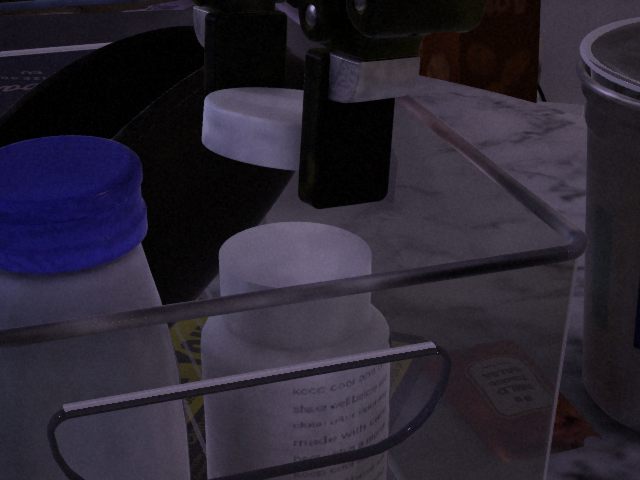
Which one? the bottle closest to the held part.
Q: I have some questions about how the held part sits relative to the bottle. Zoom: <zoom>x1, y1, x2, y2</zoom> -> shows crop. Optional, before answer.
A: <zoom>130, 10, 460, 340</zoom>
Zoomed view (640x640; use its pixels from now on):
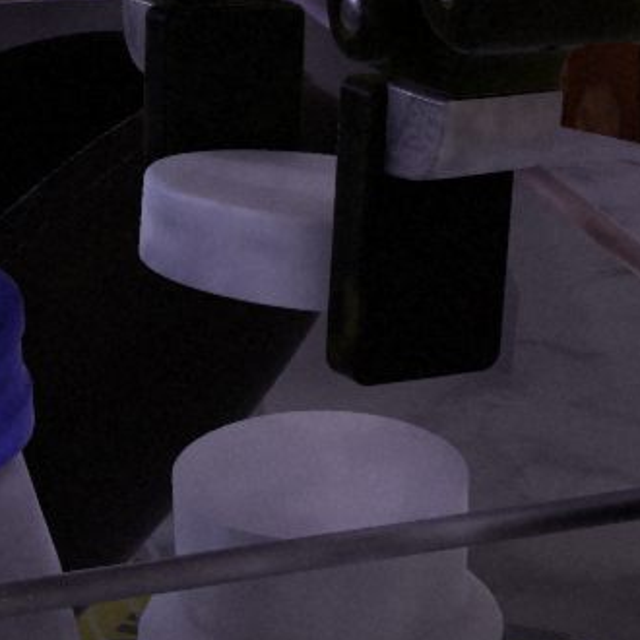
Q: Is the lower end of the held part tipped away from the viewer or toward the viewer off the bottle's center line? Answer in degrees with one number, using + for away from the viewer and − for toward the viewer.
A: -8
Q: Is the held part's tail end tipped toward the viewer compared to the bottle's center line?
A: No
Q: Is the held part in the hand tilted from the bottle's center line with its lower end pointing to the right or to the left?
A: Left
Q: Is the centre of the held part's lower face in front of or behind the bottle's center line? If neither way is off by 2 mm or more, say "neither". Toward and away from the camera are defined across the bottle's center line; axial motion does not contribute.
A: neither
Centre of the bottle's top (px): [320, 471]
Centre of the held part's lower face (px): [316, 269]
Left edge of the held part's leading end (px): [138, 252]
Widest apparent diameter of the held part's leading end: 355 px
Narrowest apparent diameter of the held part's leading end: 79 px
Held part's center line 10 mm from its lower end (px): [323, 195]
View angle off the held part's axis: 77 degrees
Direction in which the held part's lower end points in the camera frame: [-0.11, 0.95, 0.29]
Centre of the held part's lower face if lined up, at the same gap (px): [319, 269]
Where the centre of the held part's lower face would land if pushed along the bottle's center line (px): [317, 471]
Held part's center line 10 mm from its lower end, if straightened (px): [315, 197]
